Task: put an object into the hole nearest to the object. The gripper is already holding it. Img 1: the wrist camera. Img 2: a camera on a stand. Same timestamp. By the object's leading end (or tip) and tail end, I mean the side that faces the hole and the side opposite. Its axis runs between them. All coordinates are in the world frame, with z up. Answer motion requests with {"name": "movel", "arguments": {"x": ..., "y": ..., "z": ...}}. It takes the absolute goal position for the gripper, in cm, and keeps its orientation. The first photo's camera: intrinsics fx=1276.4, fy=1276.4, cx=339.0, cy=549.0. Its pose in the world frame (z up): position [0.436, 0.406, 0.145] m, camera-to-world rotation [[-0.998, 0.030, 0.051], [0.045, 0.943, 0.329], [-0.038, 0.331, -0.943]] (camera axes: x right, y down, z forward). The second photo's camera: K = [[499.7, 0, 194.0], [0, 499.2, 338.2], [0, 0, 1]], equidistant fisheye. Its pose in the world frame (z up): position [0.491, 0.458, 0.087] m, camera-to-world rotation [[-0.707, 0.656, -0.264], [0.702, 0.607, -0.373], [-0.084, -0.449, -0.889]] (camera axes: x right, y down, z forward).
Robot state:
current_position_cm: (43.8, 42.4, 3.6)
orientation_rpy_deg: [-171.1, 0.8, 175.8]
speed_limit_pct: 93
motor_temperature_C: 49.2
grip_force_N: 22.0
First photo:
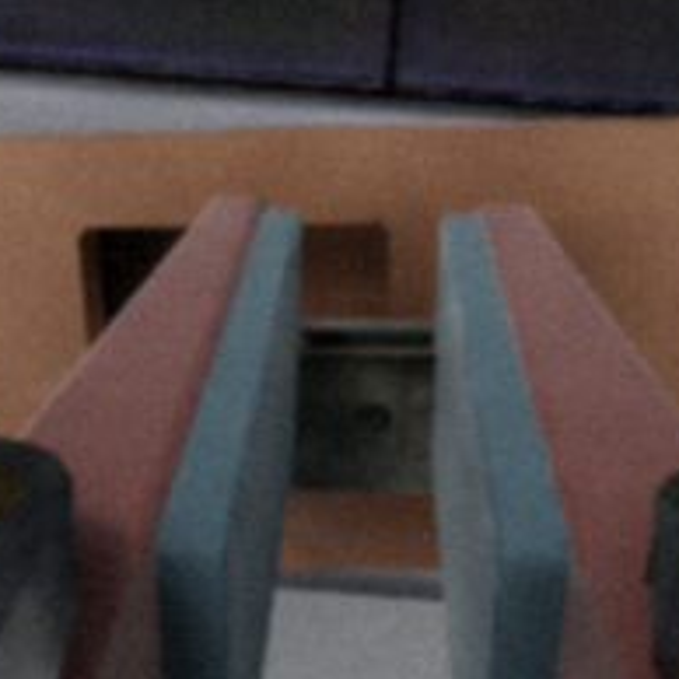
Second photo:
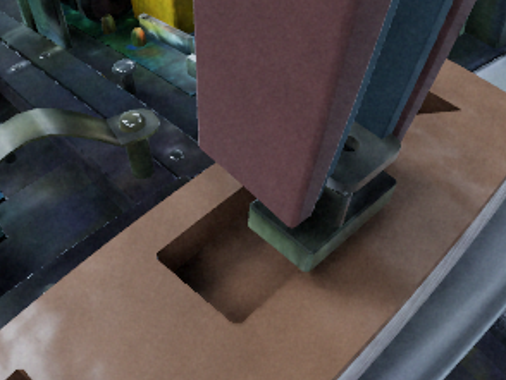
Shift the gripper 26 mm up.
{"name": "movel", "arguments": {"x": 43.8, "y": 42.4, "z": 6.2}}
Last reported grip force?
22.0 N
